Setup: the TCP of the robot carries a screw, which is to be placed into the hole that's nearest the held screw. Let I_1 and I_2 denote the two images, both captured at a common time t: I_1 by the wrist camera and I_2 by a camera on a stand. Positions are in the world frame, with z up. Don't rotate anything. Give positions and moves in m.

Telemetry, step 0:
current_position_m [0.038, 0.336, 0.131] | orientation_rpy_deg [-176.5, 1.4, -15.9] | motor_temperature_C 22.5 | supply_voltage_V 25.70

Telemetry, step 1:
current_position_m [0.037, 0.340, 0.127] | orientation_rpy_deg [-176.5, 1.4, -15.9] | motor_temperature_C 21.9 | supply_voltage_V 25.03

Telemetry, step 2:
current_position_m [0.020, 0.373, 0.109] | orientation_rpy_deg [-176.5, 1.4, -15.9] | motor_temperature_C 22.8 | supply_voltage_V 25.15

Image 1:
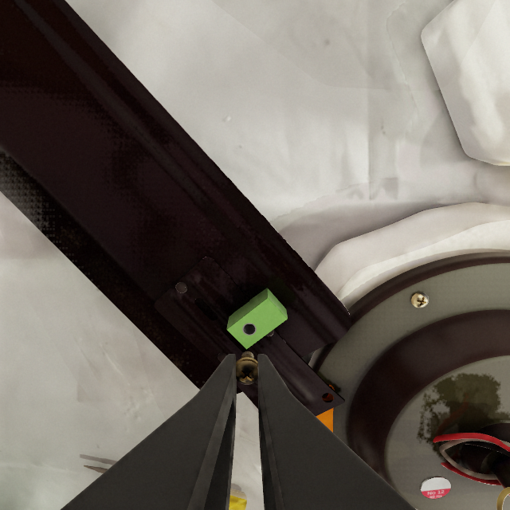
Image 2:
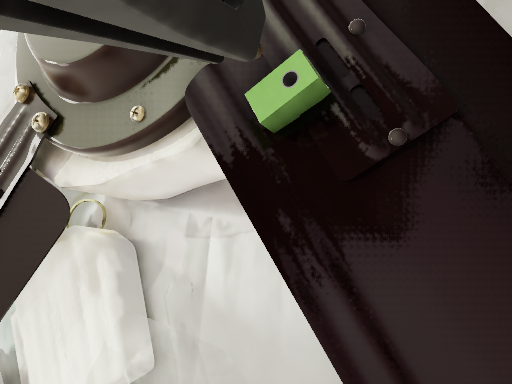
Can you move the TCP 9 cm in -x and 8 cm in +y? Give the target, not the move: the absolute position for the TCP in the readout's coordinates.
[-0.070, 0.453, 0.109]
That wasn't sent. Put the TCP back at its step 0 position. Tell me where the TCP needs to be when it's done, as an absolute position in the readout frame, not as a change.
[0.038, 0.336, 0.131]
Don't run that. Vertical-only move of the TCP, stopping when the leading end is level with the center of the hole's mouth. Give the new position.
[0.020, 0.373, 0.086]
